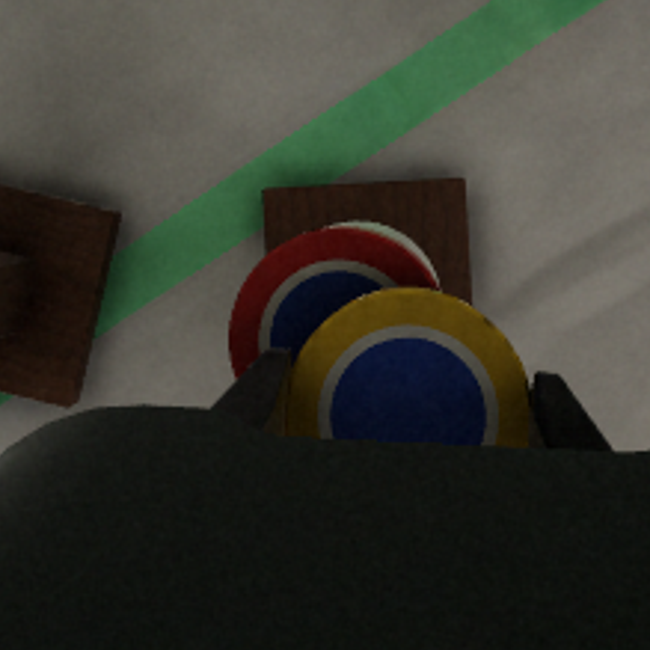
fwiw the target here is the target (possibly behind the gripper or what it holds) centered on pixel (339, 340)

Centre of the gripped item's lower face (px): (407, 402)
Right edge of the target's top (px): (452, 341)
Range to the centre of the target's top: 16.3 cm
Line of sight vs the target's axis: 11°
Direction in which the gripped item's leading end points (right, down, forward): [0.02, 0.07, 1.00]
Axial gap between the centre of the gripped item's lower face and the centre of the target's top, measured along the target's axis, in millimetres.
Unclear when looking along the axis: probably 0 to 11 mm. A side view would settle it.
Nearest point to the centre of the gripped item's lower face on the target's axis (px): (337, 344)
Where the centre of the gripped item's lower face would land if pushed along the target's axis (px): (408, 398)
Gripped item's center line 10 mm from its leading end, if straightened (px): (407, 417)
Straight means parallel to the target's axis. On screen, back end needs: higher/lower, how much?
Lower, 4°
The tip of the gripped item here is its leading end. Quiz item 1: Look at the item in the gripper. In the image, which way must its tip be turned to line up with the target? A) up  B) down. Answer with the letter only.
A
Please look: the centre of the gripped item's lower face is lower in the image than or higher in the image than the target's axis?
Lower
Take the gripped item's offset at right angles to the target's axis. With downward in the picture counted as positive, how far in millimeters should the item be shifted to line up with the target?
-10.2 mm
